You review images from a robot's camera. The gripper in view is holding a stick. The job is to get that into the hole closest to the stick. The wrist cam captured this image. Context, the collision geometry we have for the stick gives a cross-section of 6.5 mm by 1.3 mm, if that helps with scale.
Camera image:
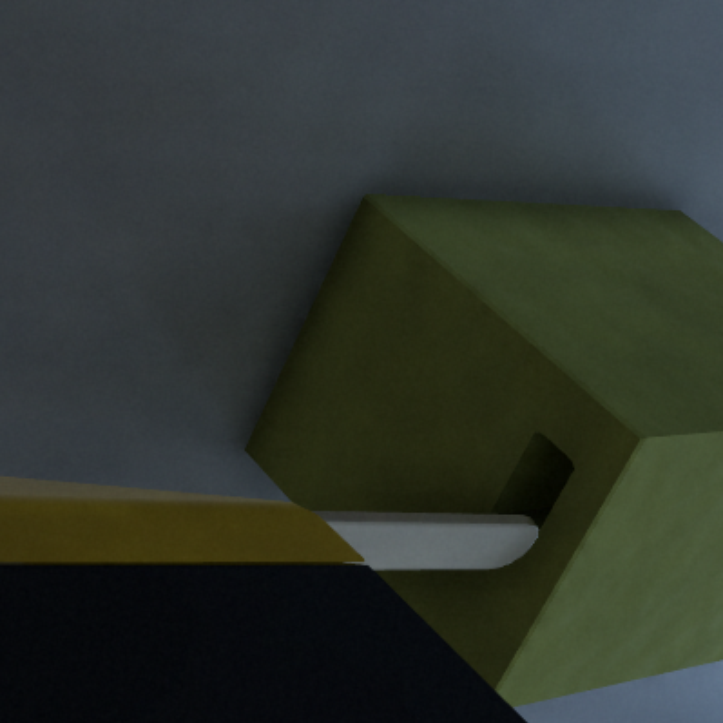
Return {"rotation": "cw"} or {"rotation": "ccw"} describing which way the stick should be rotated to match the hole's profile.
{"rotation": "ccw"}
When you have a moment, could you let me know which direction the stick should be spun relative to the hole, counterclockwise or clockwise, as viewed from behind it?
Counterclockwise
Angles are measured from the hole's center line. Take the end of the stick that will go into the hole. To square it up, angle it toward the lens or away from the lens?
Away from the lens
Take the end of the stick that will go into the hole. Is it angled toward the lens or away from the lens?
Toward the lens
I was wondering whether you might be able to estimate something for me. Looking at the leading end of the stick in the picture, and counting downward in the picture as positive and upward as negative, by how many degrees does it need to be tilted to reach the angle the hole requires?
-5°
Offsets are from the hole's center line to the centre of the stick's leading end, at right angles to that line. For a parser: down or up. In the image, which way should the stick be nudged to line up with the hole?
up
